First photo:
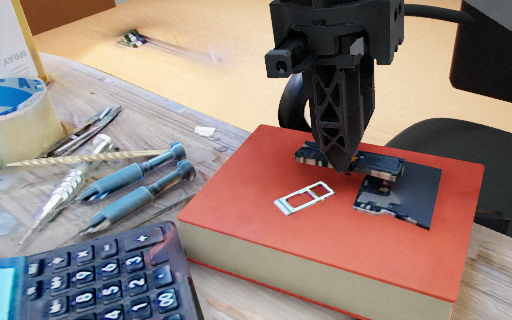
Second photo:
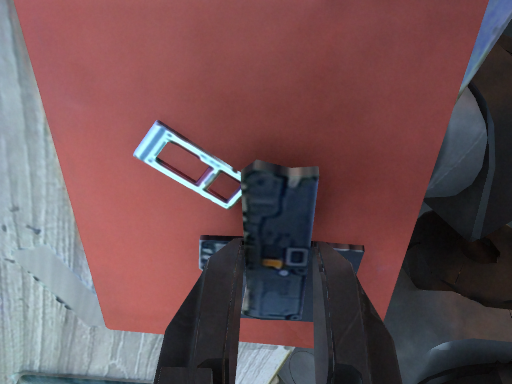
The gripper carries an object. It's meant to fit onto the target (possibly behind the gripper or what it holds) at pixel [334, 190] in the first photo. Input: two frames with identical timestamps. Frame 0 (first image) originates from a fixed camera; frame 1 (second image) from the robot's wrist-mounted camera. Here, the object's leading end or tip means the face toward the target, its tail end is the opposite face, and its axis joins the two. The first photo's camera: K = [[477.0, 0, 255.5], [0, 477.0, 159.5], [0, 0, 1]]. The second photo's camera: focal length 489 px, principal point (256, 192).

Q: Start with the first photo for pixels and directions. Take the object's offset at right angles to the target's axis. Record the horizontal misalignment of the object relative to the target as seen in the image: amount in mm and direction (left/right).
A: 8.0 mm right
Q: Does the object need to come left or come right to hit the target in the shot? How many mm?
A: Left, 8.0 mm
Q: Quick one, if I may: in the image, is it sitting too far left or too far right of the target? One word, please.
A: right
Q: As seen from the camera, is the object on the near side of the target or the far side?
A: far
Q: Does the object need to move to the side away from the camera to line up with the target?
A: No
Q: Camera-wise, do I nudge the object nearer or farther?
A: nearer
